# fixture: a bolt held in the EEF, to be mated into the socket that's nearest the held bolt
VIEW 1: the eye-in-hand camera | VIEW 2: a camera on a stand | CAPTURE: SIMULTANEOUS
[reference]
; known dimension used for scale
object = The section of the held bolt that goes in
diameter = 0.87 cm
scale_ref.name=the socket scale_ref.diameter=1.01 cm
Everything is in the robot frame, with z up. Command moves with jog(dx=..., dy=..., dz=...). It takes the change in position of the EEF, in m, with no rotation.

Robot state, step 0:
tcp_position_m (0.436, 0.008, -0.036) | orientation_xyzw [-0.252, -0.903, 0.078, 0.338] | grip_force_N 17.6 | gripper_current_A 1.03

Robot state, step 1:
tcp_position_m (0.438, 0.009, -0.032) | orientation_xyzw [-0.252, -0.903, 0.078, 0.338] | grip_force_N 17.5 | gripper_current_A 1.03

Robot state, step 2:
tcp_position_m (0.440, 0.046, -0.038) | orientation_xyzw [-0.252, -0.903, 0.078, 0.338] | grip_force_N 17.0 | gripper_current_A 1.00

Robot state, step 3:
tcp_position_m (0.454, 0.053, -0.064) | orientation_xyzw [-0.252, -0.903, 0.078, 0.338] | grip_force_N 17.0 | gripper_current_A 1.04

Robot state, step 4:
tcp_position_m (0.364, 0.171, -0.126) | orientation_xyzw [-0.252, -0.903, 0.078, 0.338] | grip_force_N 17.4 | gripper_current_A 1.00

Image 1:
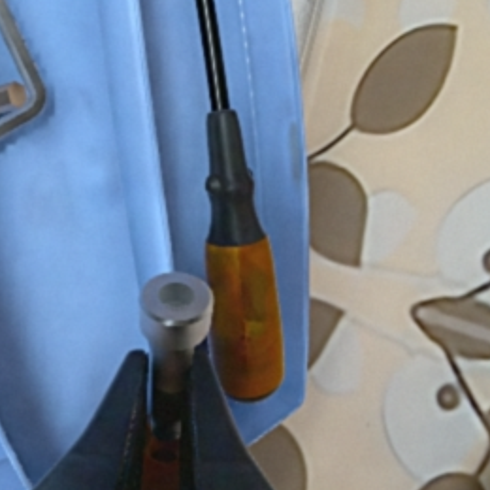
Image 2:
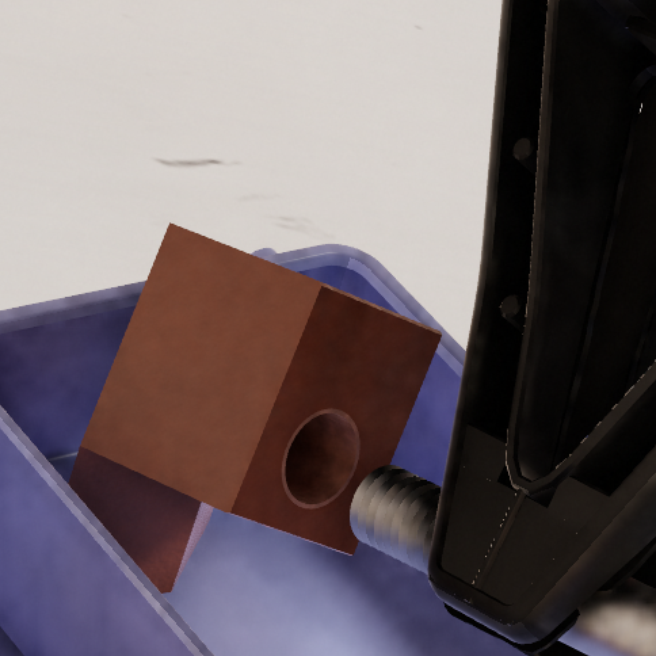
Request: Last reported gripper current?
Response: 1.00 A
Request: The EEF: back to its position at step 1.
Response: jog(dx=0.074, dy=-0.162, dz=0.094)
